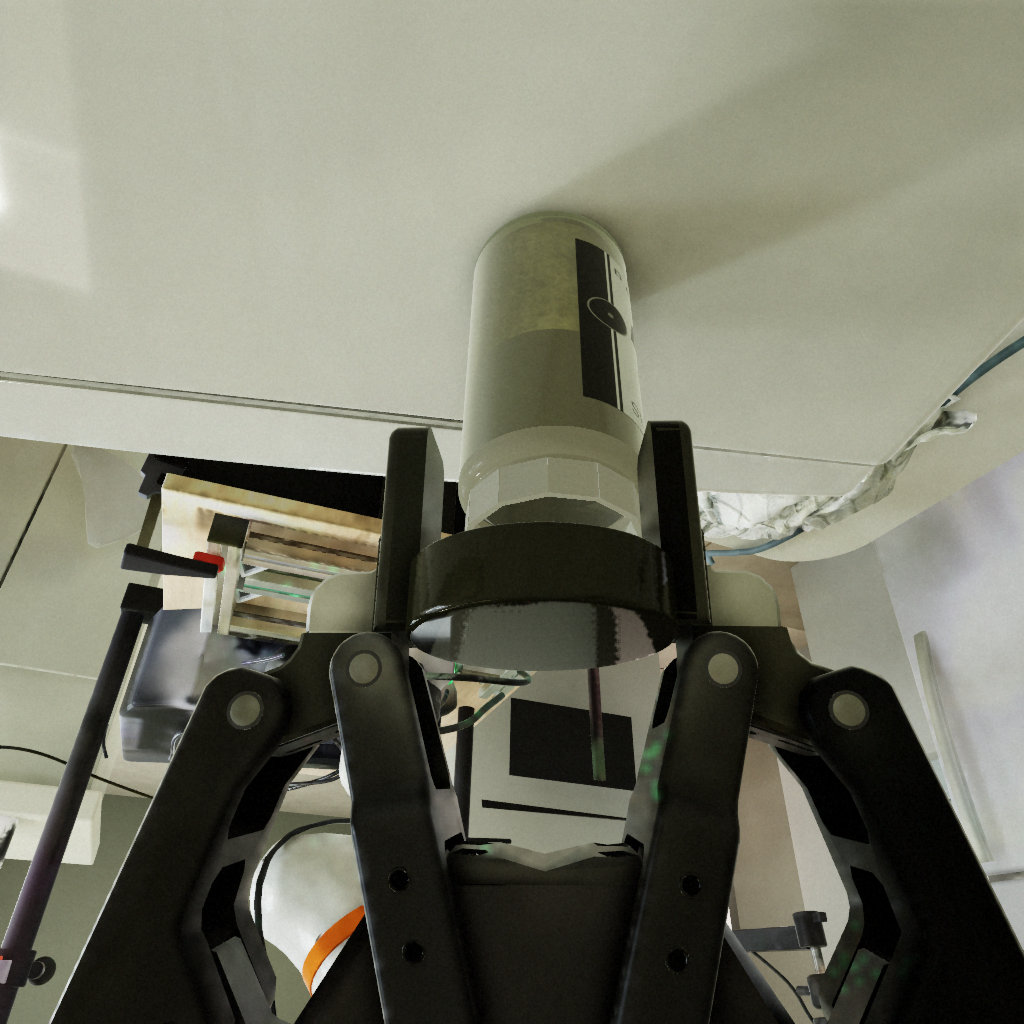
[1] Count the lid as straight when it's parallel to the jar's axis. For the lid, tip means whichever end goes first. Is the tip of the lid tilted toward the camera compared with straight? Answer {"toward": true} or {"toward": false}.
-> {"toward": true}

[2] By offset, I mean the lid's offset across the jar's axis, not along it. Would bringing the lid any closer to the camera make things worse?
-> Yes

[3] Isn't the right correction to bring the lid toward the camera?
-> No

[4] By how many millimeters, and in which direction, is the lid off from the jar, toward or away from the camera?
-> 21.8 mm toward the camera

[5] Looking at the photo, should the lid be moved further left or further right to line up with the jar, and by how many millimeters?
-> Further right, 2.7 mm

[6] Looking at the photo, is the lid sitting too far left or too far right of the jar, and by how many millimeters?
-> Too far left, 2.7 mm
